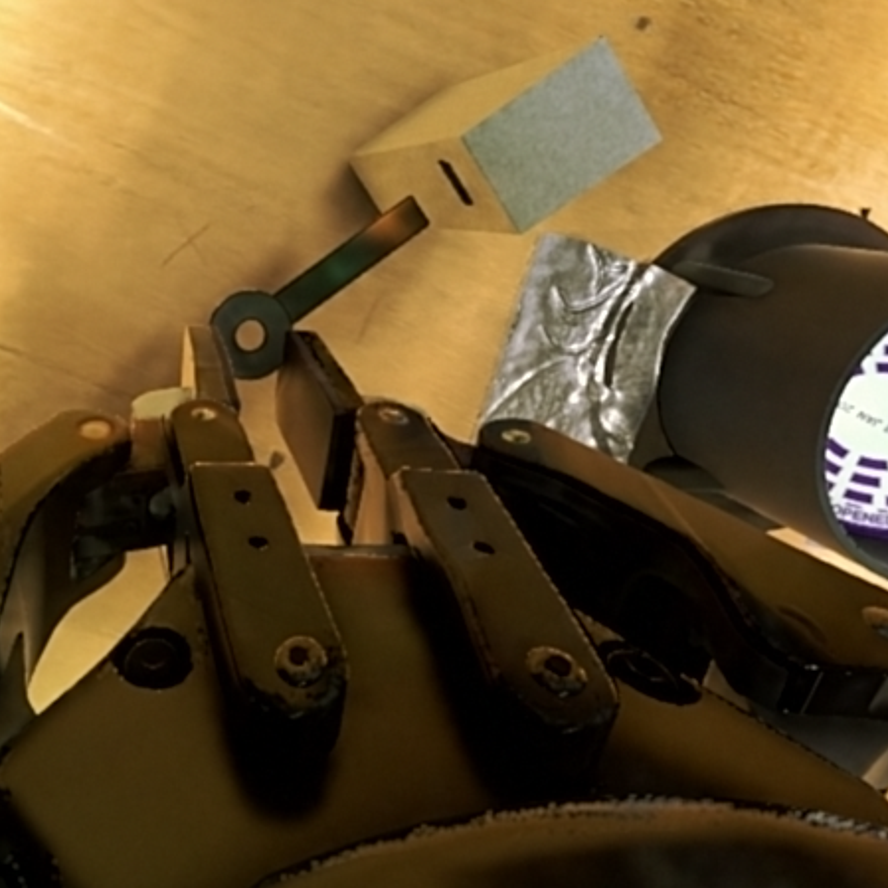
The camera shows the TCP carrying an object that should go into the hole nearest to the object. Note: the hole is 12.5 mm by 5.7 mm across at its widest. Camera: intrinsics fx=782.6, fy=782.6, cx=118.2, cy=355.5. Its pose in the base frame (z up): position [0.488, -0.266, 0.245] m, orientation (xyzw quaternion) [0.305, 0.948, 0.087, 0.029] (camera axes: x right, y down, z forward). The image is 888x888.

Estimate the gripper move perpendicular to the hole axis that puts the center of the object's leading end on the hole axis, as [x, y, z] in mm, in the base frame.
[0.0, 1.7, -9.7]
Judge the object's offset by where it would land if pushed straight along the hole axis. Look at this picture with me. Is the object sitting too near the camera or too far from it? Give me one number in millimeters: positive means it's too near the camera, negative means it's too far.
+9.8 mm
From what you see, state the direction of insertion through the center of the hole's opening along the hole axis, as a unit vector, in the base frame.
[-1.00, 0.00, 0.00]
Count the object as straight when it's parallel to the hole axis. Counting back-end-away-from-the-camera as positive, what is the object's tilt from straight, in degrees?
-2.3 degrees
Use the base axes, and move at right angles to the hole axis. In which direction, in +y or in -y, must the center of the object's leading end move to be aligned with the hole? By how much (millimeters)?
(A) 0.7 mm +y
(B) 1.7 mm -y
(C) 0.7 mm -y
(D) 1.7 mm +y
D
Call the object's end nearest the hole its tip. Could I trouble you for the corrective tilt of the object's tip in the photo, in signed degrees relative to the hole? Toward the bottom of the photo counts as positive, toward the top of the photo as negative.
+1.9°
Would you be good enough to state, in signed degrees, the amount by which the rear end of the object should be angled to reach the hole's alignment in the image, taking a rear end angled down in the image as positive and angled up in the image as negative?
-1.9°
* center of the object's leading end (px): [421, 208]
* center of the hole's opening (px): [456, 182]
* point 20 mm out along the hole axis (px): [380, 235]
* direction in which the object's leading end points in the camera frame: [0.80, -0.60, -0.07]
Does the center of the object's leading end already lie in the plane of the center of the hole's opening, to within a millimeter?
no
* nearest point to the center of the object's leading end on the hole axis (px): [409, 215]
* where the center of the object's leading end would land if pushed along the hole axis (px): [471, 174]
